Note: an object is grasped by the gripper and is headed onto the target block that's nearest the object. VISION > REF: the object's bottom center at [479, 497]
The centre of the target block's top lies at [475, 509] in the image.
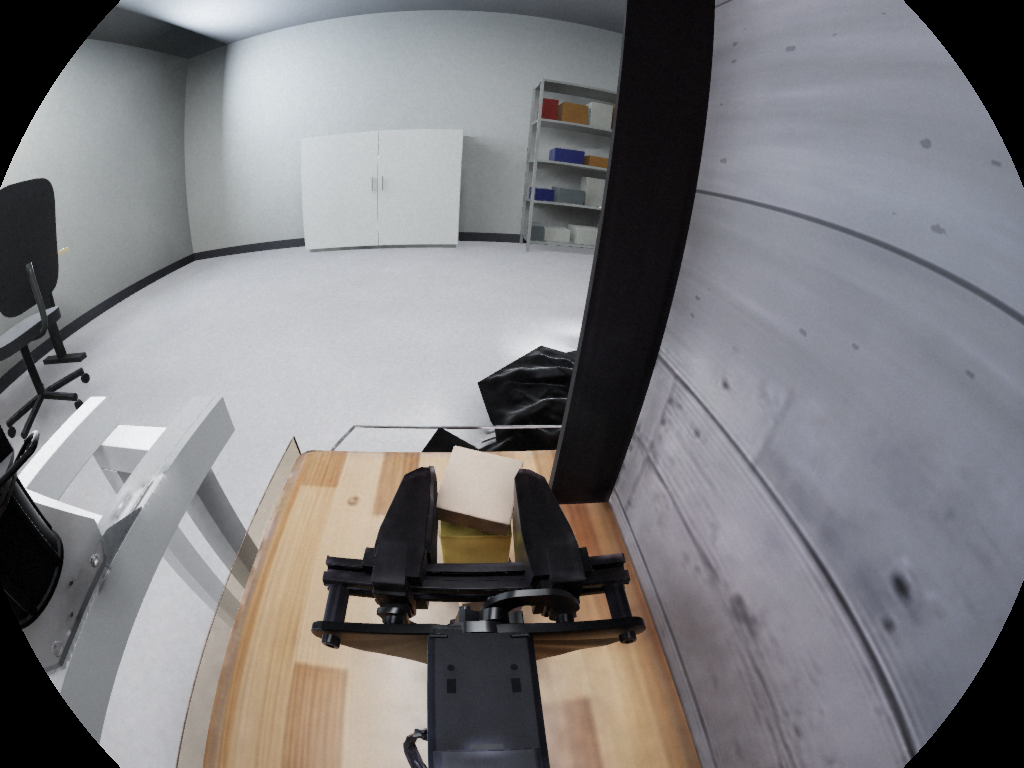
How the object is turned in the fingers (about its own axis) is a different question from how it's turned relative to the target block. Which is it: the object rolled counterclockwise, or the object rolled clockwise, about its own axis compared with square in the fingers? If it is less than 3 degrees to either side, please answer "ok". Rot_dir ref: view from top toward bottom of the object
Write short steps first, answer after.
Across its bottom, its midline runs from [445, 489] to [513, 505]
Square in the fingers, that would run from [444, 497] to [514, 497]
So it's rolled about 14° clockwise
Answer: Clockwise

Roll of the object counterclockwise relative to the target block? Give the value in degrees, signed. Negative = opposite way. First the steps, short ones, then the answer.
Across its bottom, its midline runs from [445, 489] to [513, 505]
Matched to the target block, that would run from [444, 497] to [514, 497]
So it's rolled about 15° clockwise
Answer: -15

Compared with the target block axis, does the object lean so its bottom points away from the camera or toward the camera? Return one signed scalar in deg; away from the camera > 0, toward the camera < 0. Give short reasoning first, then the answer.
If it were straight, the object would be seen about 41° from end-on
It's seen about 24° from end-on
Its top leans 41 - 24 = 17° toward the camera, so its bottom points away from the camera
Answer: 17

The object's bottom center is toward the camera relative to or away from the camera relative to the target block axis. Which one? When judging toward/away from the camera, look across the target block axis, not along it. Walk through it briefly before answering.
Bottom at [479, 497], target block at [475, 509]
Gap along the axis ≈ 5.5 mm
Pushed straight on, it lands at [479, 506]
Its miss has a component of 4.0 px away from the camera
Scale that way ≈ 1.77 px/mm
Offset = 4.0 / 1.77 = 2.3 mm
Answer: Away

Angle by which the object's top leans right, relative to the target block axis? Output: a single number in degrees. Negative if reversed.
1

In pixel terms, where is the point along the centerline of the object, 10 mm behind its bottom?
[480, 487]

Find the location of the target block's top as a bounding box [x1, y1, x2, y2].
[439, 486, 512, 535]

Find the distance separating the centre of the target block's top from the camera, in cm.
16.4 cm

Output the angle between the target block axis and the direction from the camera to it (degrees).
39

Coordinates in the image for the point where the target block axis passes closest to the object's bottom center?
[475, 501]
